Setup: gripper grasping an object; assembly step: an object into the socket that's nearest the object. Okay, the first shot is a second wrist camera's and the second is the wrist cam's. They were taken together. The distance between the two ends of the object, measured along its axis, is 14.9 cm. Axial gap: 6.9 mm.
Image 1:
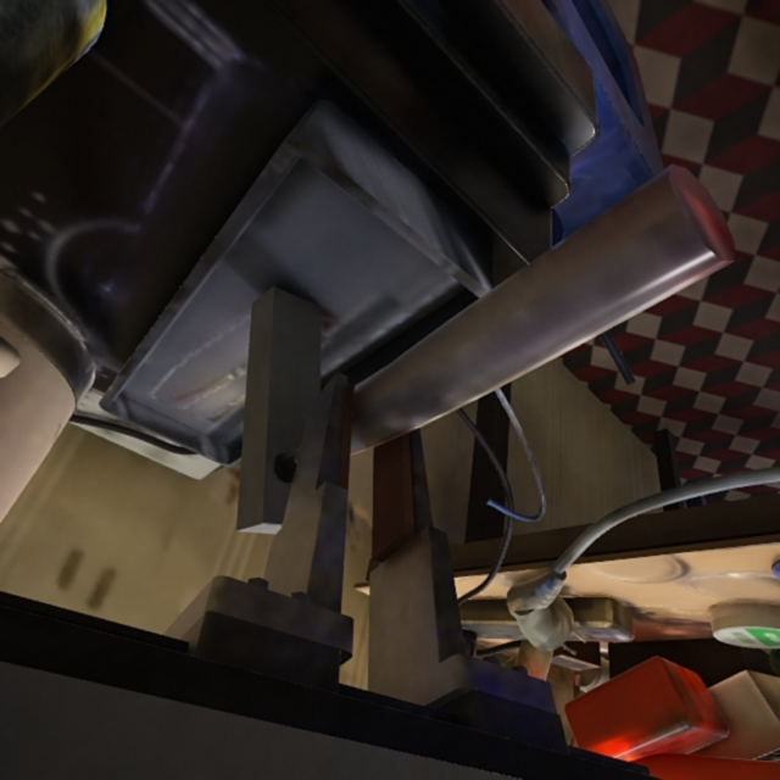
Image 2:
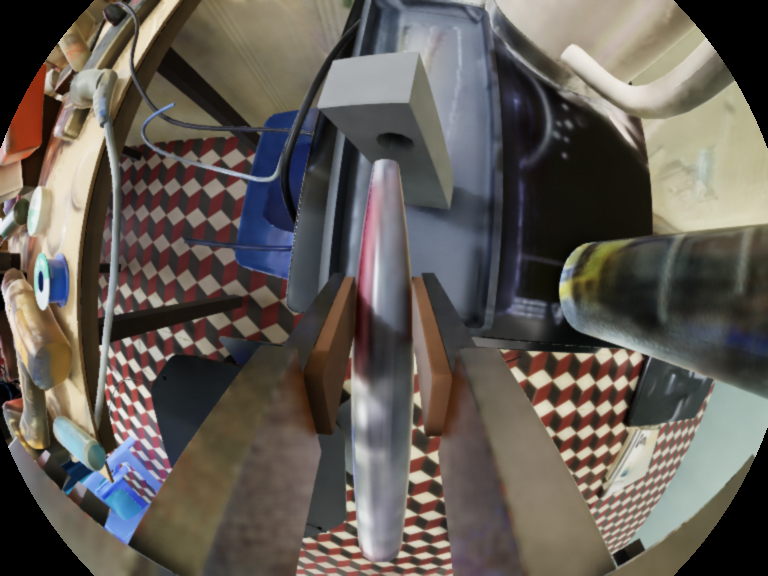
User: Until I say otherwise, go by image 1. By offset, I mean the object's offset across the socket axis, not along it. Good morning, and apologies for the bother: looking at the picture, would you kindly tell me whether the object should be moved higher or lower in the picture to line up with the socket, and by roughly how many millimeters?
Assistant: Lower, by 0.8 mm
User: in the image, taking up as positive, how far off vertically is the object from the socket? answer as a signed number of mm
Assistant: +0.8 mm
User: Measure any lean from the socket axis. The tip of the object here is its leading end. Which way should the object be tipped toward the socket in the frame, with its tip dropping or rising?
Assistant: rising
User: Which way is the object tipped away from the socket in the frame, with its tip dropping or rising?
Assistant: dropping
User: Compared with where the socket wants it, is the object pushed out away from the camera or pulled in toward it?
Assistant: Pushed out
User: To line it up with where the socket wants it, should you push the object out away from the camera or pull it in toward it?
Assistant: Pull in
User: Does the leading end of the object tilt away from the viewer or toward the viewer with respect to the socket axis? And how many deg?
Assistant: away, 9°
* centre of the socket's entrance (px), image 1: (287, 466)
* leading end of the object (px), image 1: (303, 458)
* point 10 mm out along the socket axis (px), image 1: (303, 460)
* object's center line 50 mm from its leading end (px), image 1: (375, 413)
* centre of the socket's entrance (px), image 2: (395, 142)
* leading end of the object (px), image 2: (385, 164)
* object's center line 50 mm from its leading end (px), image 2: (383, 328)
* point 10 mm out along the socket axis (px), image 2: (389, 171)
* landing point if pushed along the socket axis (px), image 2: (389, 145)
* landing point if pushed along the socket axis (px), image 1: (293, 462)
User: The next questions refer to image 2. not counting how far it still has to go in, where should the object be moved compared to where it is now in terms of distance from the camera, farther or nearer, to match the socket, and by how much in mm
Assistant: nearer, 2.9 mm
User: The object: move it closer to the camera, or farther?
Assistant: Closer
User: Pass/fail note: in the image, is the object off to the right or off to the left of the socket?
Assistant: Off to the left
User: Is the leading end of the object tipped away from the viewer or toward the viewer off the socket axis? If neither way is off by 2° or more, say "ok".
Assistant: away
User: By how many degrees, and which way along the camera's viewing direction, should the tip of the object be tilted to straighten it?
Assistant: 3° toward the camera
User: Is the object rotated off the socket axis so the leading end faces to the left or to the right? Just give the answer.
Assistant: left
